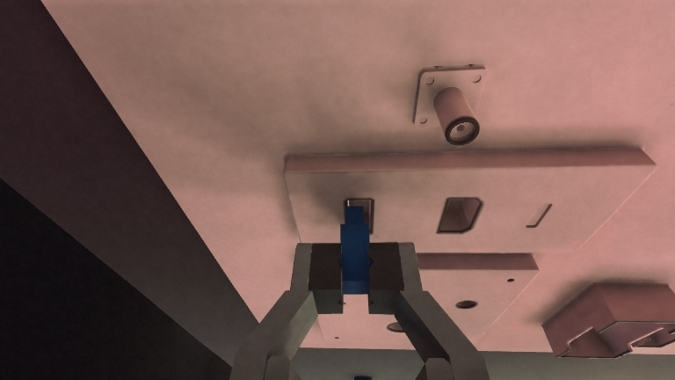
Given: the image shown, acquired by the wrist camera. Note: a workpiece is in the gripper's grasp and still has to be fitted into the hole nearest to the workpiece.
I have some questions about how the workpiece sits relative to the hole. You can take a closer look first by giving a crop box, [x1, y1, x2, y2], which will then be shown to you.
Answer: [290, 150, 430, 290]
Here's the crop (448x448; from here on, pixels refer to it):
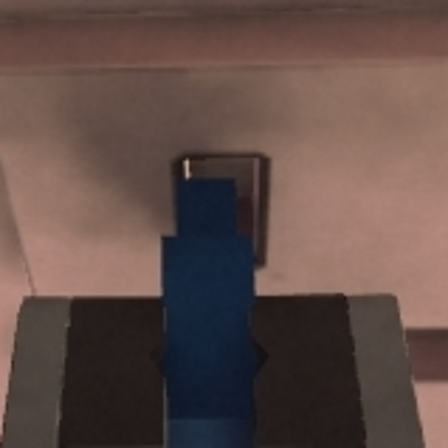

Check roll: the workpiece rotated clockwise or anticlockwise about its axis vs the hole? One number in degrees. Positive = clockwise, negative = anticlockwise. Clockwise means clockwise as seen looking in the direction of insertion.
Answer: -1

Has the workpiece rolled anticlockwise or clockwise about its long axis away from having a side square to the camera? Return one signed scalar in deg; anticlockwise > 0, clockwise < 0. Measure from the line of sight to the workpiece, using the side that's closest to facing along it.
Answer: 1

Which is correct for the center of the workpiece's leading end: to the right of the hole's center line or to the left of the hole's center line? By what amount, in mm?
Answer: Left, 1.7 mm

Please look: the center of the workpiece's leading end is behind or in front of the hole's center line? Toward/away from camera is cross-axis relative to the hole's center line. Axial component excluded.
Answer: In front

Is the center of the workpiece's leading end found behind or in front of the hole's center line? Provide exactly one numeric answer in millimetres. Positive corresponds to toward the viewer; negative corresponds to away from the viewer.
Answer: 1.8

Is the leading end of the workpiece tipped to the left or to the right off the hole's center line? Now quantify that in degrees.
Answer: Left, 1°
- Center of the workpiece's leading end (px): (208, 226)
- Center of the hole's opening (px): (223, 215)
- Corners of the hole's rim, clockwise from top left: (183, 160), (261, 159), (257, 264), (189, 264)
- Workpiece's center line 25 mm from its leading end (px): (213, 433)
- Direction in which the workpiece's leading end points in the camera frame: [0.02, -0.74, 0.67]
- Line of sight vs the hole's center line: 52°
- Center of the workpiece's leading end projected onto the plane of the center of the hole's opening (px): (208, 206)
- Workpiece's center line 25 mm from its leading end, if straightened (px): (210, 432)
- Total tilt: 1°
